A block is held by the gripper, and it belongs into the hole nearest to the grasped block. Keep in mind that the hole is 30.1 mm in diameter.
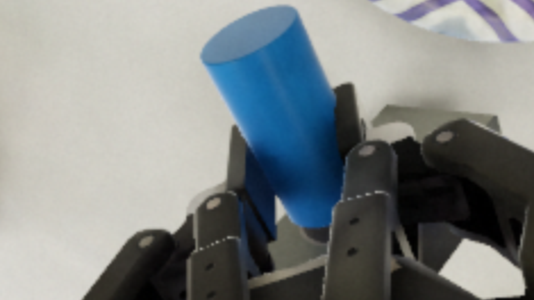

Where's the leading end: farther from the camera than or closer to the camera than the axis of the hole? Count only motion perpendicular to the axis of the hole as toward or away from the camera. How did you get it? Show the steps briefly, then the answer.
Leading end at (329, 196), hole at (343, 210)
Gap along the axis ≈ 11.0 mm
Pushed straight in, it lands at (341, 220)
Its miss has a component of 8.2 px closer to the camera
Scale that way ≈ 1.82 px/mm
Offset = 8.2 / 1.82 = 4.5 mm
Final answer: Closer

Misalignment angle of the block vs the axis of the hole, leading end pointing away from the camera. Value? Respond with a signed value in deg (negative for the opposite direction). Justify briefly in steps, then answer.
If it were straight, the block would be seen about 55° from end-on
It's seen about 55° from end-on
Its rear end leans 55 - 55 = 0°
Final answer: 0

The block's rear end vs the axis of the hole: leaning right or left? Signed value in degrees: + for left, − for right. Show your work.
Leading end at (329, 196)
50 mm back along its center line: (263, 64)
If it were straight, that would be at (265, 63)
The difference has a component of 1.9 px left
At about 3.62 px/mm, that's 1.9 / 3.62 = 0.5 mm
Its rear end leans asin(0.5 / 50) = 1° that way, so its leading end points right
Final answer: 1

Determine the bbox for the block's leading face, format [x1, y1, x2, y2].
[287, 166, 373, 229]

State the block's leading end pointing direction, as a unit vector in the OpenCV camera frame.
[0.39, 0.73, 0.57]

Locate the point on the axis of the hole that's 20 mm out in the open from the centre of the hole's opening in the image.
(322, 165)

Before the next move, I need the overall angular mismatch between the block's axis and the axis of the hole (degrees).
1°
